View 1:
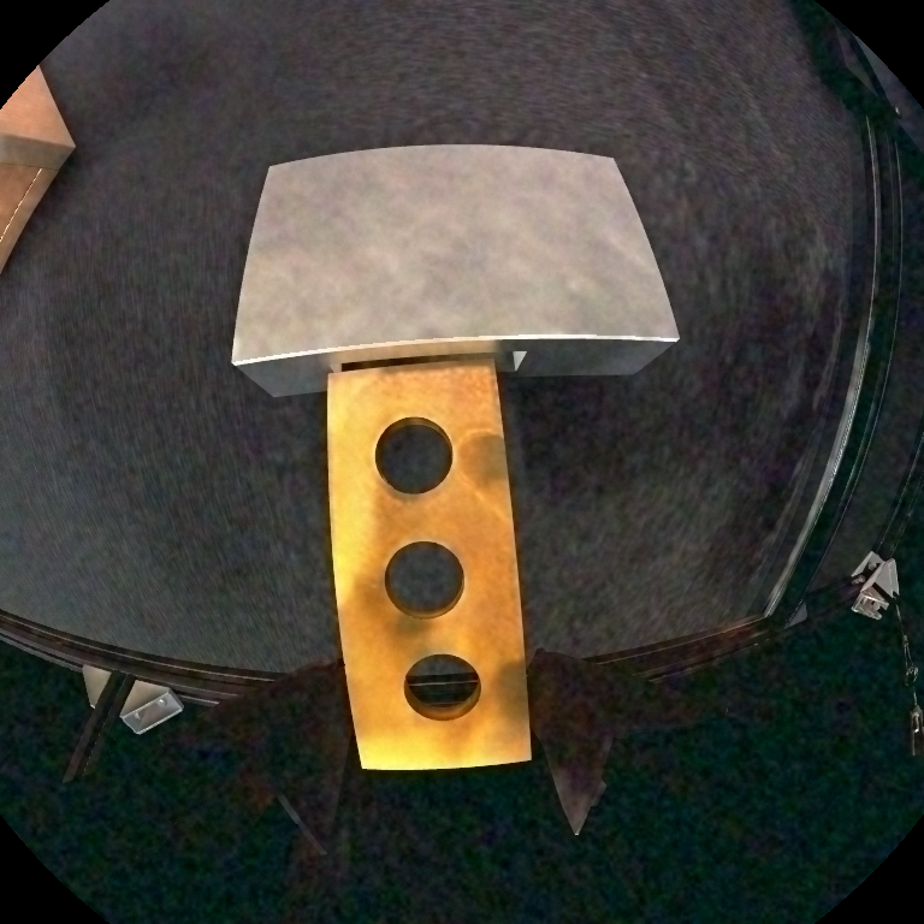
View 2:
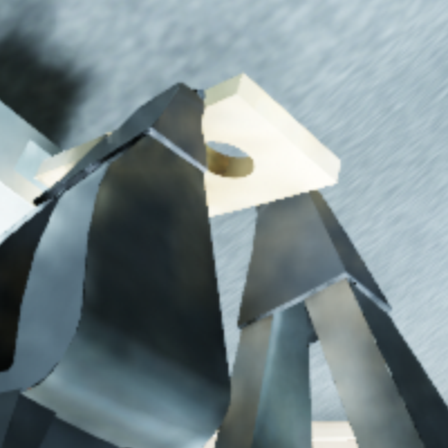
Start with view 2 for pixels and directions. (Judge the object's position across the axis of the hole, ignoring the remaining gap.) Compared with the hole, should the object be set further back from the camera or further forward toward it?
Further forward
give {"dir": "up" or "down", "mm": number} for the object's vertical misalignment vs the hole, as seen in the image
{"dir": "down", "mm": 2.5}
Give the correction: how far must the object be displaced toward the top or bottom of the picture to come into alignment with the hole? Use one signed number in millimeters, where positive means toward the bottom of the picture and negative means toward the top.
-2.5 mm
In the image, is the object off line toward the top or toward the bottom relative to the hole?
Toward the bottom
